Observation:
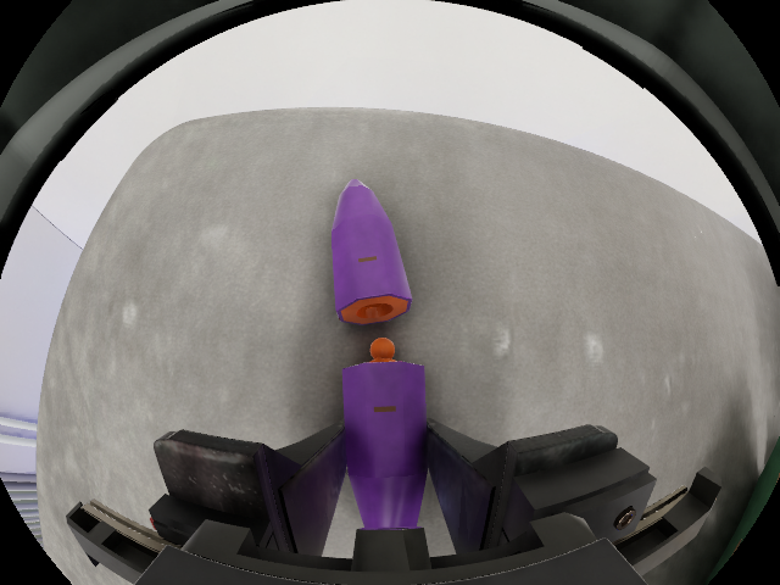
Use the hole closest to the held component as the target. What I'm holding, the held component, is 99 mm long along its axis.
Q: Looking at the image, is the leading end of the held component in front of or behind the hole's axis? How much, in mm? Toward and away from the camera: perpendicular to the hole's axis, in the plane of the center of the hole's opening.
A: behind, 1.9 mm
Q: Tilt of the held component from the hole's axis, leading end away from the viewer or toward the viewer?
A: away
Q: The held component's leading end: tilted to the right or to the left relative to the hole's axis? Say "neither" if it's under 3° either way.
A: right
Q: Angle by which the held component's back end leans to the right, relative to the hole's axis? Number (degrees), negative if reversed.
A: -7
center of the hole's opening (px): (374, 311)
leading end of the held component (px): (382, 338)
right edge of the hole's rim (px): (392, 307)
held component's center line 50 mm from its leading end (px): (386, 451)
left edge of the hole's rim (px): (356, 314)
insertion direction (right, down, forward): [-0.17, -0.90, 0.40]
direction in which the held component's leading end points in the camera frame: [-0.05, -0.89, 0.45]
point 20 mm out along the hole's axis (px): (382, 353)
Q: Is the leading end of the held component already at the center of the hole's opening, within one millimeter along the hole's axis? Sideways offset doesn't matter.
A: no
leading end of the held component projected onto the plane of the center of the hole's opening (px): (377, 312)
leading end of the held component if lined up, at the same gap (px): (379, 337)
